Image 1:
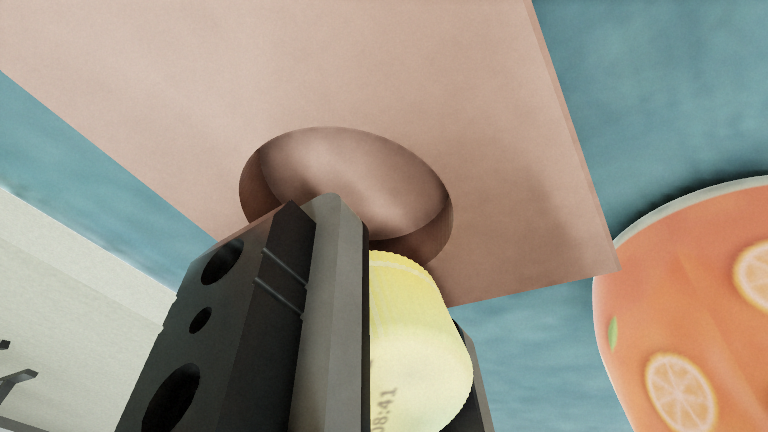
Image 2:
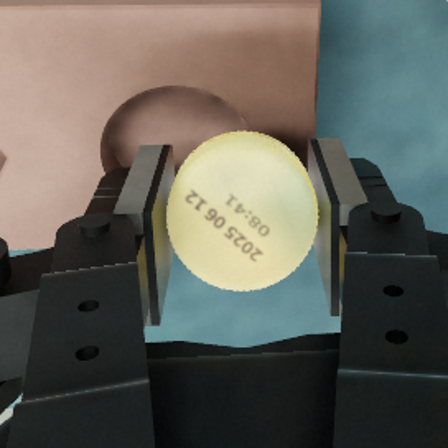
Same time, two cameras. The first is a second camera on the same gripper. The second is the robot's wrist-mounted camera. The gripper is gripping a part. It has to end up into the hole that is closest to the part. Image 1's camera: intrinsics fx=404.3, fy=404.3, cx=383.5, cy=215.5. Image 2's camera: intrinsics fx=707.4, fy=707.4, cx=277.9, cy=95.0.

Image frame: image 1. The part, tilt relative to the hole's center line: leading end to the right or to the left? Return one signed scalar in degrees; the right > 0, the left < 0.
-17

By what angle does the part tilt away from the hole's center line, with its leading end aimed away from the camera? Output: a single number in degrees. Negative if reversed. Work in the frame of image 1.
17

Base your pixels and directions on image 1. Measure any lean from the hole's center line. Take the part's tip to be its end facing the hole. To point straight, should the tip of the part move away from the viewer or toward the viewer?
toward

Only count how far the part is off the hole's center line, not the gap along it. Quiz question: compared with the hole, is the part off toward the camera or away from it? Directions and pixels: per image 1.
Away from it
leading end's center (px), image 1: (354, 321)
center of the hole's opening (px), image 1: (345, 217)
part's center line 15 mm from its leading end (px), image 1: (373, 399)
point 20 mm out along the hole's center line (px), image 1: (317, 330)
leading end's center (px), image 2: (242, 200)
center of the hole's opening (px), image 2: (177, 154)
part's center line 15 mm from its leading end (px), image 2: (242, 215)
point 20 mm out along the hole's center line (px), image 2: (171, 206)
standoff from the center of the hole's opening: 9.7 mm
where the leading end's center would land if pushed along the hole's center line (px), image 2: (242, 176)
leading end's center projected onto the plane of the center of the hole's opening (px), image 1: (362, 275)
